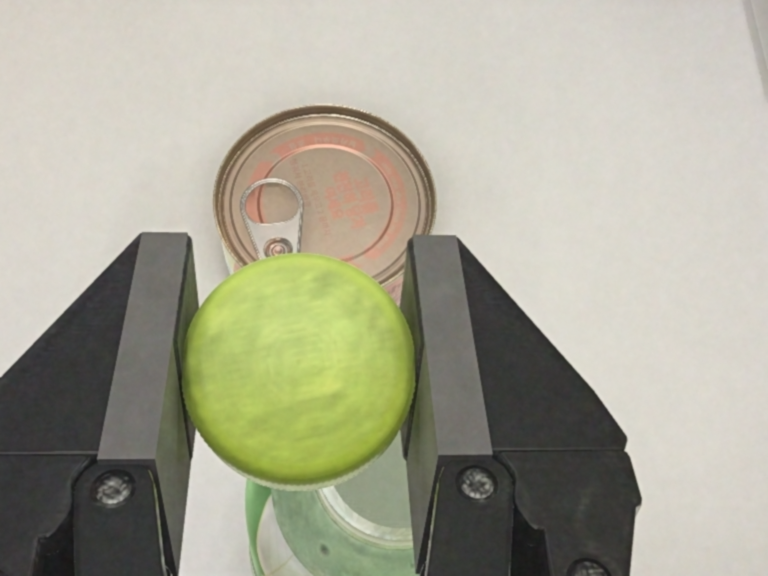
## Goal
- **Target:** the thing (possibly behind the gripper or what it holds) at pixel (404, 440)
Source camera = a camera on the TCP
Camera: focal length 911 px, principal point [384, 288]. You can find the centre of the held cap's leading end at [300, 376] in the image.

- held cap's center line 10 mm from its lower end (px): [299, 364]
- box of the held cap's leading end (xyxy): [187, 269, 411, 490]
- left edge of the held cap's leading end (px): [188, 374]
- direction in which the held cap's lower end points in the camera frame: [-0.07, 0.25, 0.97]
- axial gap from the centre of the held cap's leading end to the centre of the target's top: 29 mm
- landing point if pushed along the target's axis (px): [304, 431]
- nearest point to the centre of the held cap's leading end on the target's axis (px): [422, 387]

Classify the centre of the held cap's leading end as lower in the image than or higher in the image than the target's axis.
higher

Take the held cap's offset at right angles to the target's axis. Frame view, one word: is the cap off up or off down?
up

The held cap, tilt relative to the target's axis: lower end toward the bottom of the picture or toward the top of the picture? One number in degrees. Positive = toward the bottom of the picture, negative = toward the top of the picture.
-9

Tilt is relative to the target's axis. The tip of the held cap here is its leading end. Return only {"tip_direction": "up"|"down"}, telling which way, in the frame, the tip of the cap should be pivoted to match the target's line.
{"tip_direction": "down"}
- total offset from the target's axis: 17 mm
